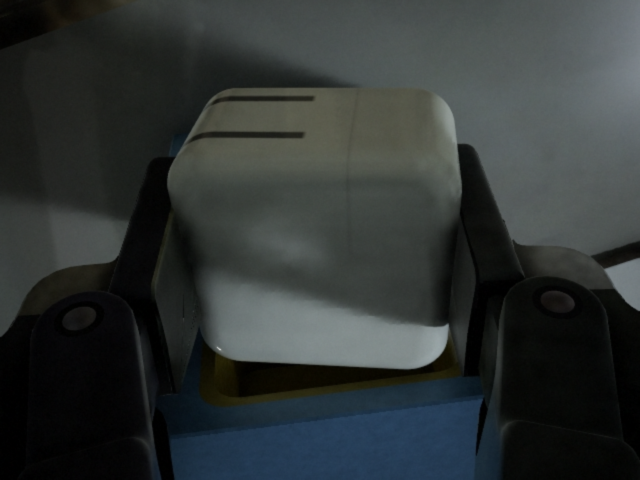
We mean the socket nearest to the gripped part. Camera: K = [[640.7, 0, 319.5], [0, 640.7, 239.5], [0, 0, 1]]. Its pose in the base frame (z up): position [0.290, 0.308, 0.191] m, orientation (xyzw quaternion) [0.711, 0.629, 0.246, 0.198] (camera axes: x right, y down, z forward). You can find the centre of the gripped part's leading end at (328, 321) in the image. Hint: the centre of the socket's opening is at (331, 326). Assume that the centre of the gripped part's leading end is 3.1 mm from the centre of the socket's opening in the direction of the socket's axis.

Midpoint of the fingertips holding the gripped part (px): (314, 190)
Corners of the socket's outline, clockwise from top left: (219, 291), (428, 264), (466, 368), (212, 400)
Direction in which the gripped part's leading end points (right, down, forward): [0.05, 0.80, 0.60]
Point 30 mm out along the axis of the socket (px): (318, 204)
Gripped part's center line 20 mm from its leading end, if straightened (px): (320, 241)
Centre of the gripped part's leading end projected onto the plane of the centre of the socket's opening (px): (330, 332)
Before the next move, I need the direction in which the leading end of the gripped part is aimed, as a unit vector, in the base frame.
[1.00, -0.04, -0.01]
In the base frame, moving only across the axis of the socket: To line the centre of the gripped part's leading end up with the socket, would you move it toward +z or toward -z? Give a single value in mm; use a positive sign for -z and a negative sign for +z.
1.6
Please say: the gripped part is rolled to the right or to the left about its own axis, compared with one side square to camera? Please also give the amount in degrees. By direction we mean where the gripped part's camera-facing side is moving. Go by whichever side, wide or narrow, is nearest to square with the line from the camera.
8° left
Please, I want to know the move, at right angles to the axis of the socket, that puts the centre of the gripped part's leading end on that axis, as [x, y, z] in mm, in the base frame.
[0.0, 0.5, -1.6]
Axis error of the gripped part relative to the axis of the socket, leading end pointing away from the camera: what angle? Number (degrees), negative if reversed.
0
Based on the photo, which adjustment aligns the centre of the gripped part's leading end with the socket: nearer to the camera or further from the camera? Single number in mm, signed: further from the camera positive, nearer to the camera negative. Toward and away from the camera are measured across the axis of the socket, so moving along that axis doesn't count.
1.7
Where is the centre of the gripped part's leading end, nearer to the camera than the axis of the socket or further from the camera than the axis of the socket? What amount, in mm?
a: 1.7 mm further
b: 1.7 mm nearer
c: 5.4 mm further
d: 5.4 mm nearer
b
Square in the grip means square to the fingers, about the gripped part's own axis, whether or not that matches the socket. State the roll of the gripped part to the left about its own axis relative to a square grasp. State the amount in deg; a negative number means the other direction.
8
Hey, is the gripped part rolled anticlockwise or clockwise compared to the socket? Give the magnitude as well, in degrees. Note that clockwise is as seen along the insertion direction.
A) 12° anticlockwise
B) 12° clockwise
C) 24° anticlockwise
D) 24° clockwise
B
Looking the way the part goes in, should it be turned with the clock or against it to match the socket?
Against it
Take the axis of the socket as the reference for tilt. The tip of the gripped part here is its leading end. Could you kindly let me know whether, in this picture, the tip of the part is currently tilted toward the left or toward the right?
The tip is tilted toward the left.
